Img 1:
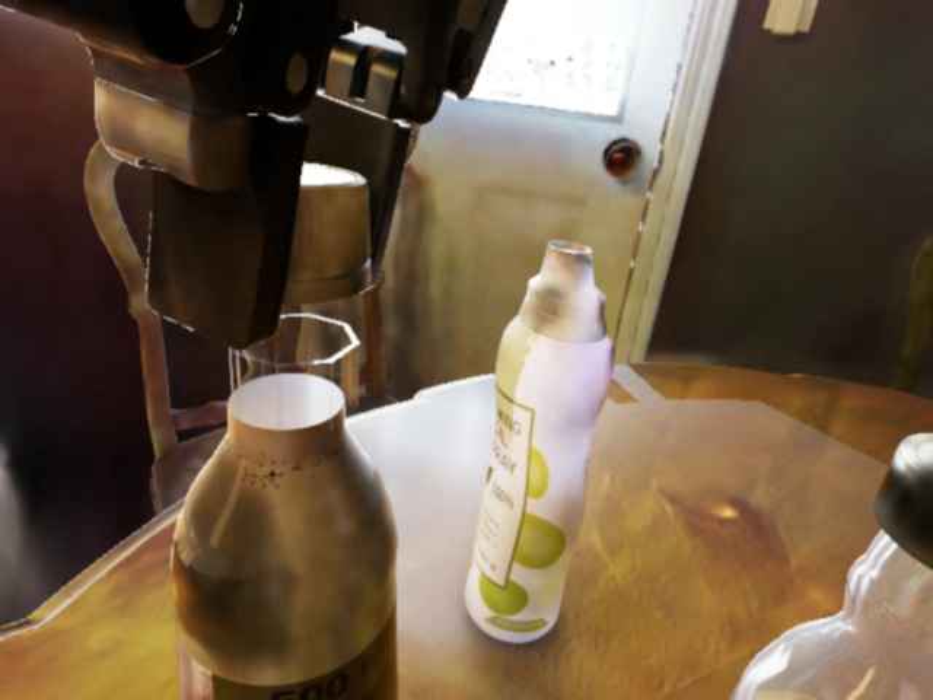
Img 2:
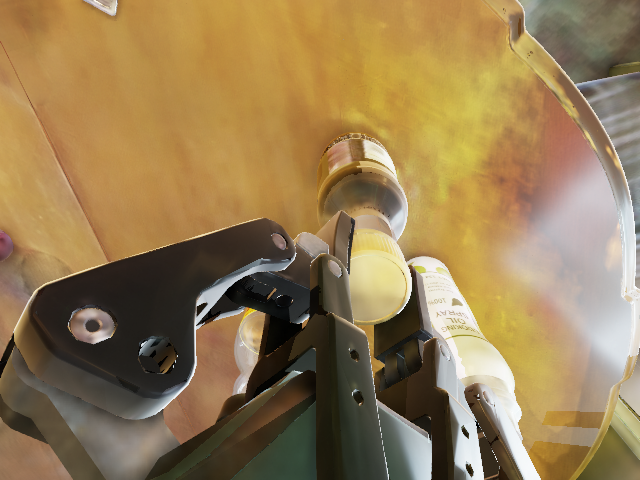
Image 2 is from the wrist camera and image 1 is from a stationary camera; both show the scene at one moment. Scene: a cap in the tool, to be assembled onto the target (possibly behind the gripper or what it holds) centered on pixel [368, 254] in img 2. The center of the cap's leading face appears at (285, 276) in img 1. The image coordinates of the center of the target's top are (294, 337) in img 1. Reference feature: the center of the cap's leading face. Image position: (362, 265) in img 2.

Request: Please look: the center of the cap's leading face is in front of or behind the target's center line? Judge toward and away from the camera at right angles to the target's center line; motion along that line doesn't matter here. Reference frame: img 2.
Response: in front
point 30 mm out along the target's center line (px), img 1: (291, 197)
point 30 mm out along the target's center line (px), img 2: (375, 288)
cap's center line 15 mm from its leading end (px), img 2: (366, 283)
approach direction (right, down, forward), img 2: [0.05, -0.39, 0.92]
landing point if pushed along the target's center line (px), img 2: (360, 250)
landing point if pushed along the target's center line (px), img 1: (287, 345)
